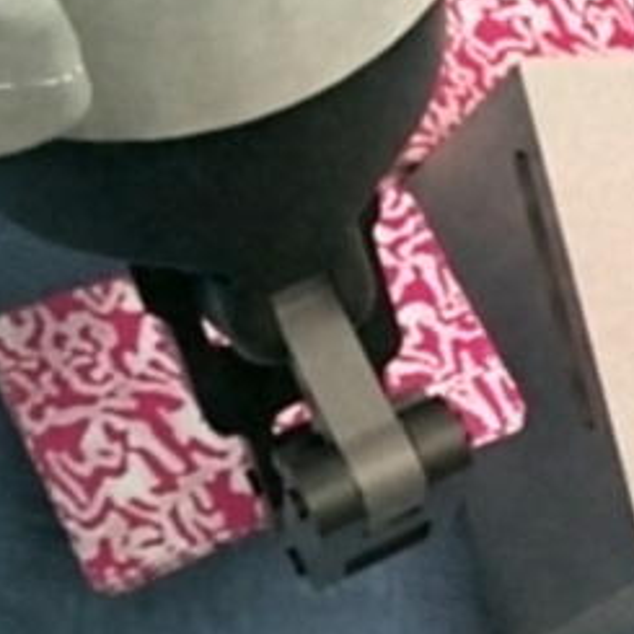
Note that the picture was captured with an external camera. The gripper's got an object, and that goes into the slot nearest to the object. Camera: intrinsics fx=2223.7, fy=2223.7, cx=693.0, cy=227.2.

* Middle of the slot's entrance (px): (553, 288)
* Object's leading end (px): (464, 299)
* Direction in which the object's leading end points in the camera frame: [0.84, -0.33, 0.42]

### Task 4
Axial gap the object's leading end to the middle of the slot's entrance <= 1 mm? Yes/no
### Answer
No
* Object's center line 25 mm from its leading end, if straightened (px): (348, 308)
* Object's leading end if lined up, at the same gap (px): (481, 293)
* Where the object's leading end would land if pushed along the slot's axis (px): (535, 293)

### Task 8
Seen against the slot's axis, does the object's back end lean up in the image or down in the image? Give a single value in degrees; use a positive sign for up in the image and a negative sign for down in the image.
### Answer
-15

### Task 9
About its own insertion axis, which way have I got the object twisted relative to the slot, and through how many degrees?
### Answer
Counterclockwise, through 11 degrees.

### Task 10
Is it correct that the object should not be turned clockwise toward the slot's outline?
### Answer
No

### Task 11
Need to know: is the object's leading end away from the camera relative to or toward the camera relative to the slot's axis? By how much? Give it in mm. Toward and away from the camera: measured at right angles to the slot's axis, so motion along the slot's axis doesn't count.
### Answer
Away, 7.7 mm

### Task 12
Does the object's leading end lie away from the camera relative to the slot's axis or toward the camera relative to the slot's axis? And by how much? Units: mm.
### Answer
Away, 7.7 mm

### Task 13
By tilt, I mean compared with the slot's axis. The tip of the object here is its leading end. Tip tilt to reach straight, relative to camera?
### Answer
7° away from the camera.

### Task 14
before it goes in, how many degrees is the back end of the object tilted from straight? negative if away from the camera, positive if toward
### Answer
-7°
